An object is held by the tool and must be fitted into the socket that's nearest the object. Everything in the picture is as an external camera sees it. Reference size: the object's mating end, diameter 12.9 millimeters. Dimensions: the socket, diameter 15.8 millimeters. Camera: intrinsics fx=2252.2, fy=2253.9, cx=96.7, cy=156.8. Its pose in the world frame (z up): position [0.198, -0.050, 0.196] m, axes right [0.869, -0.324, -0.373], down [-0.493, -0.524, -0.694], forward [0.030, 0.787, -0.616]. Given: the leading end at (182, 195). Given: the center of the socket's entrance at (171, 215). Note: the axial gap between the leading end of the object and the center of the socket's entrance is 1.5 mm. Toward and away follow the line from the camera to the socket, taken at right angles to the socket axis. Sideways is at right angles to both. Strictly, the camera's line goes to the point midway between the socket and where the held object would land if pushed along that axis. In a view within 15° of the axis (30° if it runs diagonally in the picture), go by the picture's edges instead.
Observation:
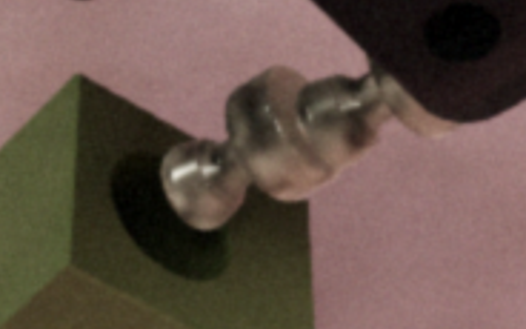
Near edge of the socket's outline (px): (137, 245)
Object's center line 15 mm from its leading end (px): (297, 127)
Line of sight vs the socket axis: 55 deg
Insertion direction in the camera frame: [-0.59, 0.56, 0.58]
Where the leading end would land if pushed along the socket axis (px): (173, 203)
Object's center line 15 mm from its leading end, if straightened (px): (275, 111)
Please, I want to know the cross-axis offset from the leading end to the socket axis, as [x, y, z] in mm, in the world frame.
[-0.8, -1.6, 0.1]
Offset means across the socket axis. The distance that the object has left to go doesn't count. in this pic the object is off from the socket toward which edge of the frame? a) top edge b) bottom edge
a
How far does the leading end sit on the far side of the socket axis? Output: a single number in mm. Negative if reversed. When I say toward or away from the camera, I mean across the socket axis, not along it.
1.6
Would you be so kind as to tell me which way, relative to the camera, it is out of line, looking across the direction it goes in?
Away from the camera
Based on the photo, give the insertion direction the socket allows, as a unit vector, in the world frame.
[-0.77, 0.35, -0.53]
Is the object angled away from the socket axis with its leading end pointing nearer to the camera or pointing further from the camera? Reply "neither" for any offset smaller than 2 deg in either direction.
Nearer
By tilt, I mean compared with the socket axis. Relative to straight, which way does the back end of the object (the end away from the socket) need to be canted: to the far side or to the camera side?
Camera side
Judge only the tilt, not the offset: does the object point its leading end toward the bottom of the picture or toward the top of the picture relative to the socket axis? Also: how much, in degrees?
Up, 10 deg
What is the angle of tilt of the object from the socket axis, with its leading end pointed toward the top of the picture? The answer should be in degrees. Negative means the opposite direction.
10
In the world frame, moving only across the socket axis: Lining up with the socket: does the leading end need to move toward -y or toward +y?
-y
